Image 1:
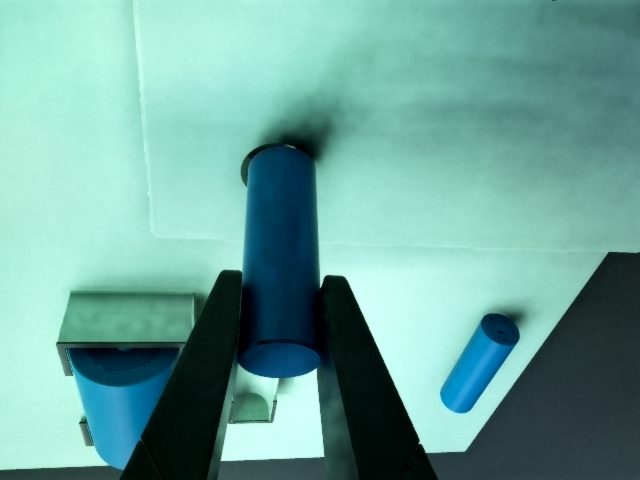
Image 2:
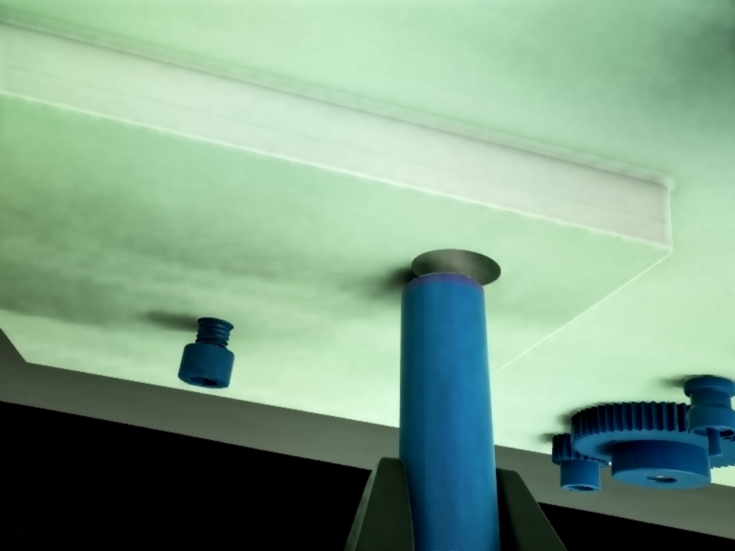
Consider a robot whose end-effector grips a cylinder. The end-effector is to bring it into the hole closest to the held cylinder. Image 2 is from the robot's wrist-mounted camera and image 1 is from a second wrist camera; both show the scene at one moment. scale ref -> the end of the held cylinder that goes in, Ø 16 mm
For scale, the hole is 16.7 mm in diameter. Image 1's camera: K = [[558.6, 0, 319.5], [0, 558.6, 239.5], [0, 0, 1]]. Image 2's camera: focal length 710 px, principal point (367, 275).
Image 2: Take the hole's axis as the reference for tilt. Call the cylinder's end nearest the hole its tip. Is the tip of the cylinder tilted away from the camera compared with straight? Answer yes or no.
yes
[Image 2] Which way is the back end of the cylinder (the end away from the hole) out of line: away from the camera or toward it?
Toward it
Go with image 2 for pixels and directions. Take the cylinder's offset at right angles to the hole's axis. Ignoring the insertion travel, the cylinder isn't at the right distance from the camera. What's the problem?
It's too far from the camera.
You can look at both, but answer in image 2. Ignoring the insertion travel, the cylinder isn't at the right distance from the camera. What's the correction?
Bring it closer to the camera.
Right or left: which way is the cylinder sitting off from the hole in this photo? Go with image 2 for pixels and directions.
left
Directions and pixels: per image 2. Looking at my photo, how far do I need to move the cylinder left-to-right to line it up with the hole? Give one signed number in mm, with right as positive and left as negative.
+2.1 mm
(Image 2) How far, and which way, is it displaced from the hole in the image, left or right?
2.1 mm left
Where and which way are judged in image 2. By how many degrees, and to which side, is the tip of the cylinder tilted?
5.4° to the left
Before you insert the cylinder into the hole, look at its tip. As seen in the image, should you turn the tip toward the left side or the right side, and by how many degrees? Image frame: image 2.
The right side, 5.4 degrees
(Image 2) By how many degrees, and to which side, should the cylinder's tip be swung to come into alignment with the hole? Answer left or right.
5.4 degrees, right
